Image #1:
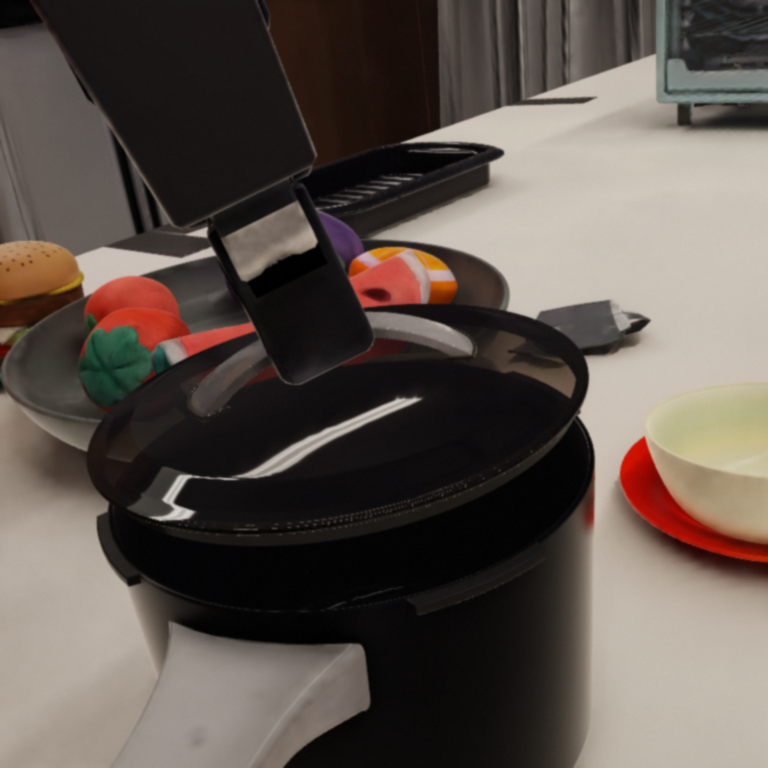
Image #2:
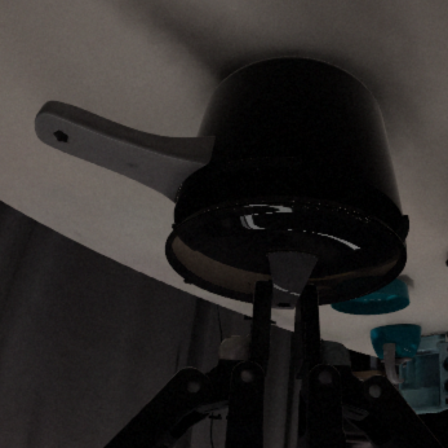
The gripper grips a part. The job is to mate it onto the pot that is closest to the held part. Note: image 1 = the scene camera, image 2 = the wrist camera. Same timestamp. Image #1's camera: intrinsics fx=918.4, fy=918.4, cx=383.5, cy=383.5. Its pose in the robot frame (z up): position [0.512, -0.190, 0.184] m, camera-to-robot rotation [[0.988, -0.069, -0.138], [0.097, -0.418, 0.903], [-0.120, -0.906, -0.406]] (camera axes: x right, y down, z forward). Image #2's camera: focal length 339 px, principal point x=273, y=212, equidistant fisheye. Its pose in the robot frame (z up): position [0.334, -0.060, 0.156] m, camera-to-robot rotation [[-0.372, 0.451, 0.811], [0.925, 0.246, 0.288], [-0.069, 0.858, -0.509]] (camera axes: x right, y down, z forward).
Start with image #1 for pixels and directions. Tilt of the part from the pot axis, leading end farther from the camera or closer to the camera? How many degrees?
closer, 1°

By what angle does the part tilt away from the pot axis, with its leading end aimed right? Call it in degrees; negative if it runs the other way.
2
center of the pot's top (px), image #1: x=348, y=457
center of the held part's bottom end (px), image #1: x=339, y=410
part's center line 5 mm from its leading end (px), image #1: x=336, y=390
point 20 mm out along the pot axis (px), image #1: x=336, y=380
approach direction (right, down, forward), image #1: [0.12, 0.91, 0.41]
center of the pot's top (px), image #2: x=288, y=238
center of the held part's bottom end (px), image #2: x=285, y=262
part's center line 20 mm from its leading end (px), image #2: x=283, y=302
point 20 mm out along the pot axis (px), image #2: x=285, y=276
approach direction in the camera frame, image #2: [0.07, -0.86, 0.51]
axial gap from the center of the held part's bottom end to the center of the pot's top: 13 mm
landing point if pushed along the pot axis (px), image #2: x=286, y=237
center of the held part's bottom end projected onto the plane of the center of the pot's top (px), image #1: x=347, y=458
